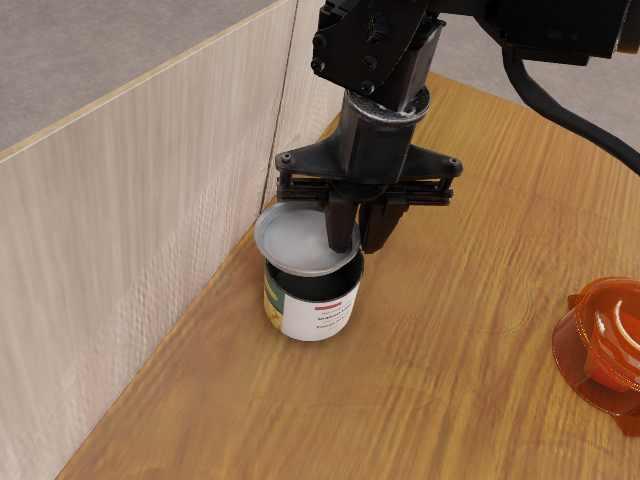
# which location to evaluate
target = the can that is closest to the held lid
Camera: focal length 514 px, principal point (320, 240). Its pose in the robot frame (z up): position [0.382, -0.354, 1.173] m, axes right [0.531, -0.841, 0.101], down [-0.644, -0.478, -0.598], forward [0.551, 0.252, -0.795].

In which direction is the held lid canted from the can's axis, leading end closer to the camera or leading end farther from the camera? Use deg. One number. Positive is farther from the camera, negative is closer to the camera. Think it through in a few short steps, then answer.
Leading end at (306, 241)
10 mm back along its center line: (308, 230)
If it were straight, that would be at (308, 232)
The difference has a component of 1.8 px farther from the camera
At about 1.27 px/mm, that's 1.8 / 1.27 = 1.4 mm
Its upper end leans asin(1.4 / 10) = 8° that way, so its leading end points closer to the camera
Answer: -8
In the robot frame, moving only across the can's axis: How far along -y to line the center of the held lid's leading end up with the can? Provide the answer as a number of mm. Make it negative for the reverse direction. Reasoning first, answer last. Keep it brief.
Move right ≈ 6.8 mm, along [0.44, -0.90, 0.00]
Move farther from the camera ≈ -3.0 mm, along [0.90, 0.44, 0.00]
y: 6.8 × -0.9 + -3.0 × 0.44 = -7.4 mm
Answer: 7.4
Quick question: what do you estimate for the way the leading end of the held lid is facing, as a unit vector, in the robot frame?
[-0.11, -0.09, -0.99]
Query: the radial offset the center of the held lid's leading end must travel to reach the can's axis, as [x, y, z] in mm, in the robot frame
[0.3, -7.4, 0.0]
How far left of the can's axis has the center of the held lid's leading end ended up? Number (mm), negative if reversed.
6.8
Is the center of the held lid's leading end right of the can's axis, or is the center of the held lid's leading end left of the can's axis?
Left
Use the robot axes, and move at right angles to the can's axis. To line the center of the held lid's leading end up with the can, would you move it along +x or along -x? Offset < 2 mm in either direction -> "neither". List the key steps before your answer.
Move right ≈ 6.8 mm, along [0.44, -0.90, 0.00]
Move farther from the camera ≈ -3.0 mm, along [0.90, 0.44, 0.00]
x: 6.8 × 0.44 + -3.0 × 0.9 = 0.3 mm
Answer: neither
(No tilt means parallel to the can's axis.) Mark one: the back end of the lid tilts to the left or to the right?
left
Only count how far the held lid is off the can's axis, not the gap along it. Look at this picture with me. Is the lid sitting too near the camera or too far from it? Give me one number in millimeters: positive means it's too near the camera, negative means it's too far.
-3.0 mm
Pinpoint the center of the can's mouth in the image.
(315, 259)
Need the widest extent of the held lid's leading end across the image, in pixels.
94
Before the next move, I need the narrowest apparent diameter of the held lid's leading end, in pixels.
66
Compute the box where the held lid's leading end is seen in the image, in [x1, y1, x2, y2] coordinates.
[260, 210, 353, 277]
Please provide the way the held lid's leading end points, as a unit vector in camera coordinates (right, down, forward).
[-0.08, 0.71, 0.70]
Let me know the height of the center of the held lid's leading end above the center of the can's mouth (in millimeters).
13.7
